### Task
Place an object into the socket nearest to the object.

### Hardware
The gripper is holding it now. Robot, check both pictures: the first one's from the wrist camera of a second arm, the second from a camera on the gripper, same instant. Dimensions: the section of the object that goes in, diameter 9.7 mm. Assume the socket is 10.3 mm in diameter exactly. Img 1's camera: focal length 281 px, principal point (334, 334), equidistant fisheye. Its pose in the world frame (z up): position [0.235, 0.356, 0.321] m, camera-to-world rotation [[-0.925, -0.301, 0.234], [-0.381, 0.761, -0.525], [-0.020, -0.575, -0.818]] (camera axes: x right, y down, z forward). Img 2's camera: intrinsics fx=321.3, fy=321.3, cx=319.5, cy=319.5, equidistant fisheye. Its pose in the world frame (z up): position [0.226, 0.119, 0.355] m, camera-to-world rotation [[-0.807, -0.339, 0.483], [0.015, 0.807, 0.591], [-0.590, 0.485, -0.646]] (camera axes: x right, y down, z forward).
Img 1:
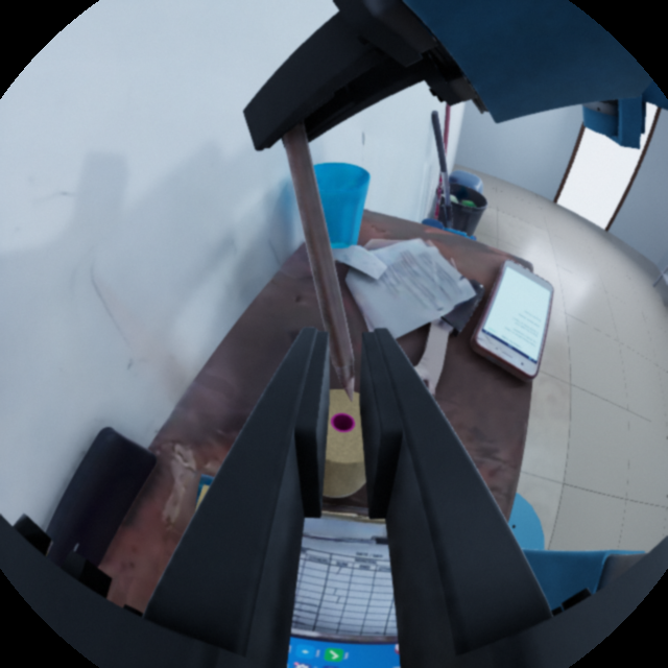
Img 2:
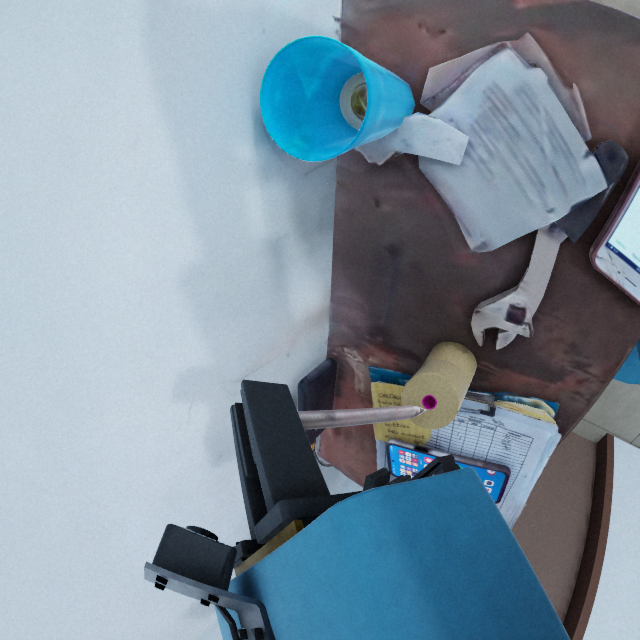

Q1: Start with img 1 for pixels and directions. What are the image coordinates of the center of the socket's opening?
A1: (343, 422)
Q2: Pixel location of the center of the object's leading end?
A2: (351, 400)
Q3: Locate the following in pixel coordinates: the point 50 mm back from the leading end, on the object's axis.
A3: (329, 298)
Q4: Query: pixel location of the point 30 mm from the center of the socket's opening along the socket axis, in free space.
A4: (352, 381)
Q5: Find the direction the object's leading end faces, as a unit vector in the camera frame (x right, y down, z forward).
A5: [0.20, 0.93, 0.29]
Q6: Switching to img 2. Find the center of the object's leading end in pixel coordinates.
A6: (425, 410)
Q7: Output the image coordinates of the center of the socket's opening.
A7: (429, 402)
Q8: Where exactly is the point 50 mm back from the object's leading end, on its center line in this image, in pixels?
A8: (382, 414)
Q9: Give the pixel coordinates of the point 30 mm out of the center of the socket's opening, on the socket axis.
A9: (418, 417)
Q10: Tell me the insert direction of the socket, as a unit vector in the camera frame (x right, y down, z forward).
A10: [0.55, -0.15, 0.82]
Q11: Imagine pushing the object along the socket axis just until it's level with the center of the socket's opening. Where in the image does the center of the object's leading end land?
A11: (431, 401)
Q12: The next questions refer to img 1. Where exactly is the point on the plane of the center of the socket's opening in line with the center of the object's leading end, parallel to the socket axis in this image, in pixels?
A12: (346, 422)
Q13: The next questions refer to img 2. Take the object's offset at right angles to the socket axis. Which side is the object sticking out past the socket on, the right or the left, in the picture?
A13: right
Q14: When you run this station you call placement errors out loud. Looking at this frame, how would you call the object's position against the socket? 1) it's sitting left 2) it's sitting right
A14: 2
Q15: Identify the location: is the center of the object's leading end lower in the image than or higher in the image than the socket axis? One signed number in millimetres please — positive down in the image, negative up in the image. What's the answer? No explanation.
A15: -1
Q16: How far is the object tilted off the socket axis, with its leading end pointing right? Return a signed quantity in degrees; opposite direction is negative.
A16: 20
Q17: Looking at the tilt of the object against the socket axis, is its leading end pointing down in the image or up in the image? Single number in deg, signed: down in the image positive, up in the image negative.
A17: 14
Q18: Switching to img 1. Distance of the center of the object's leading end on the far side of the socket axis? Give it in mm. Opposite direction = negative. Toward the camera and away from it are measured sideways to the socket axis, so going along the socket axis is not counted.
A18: 1
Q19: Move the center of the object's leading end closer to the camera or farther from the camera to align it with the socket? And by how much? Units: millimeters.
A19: Closer, 1 mm
